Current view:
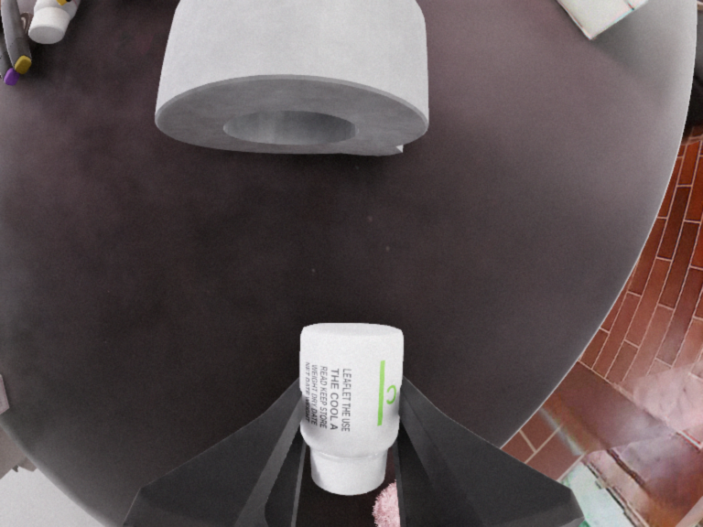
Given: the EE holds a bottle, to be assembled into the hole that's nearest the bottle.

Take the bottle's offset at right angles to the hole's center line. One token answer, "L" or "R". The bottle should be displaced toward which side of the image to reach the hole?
L
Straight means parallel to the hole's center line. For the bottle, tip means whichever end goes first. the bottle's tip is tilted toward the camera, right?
no
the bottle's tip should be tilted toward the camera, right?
yes
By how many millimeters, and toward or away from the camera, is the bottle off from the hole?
4 mm away from the camera.
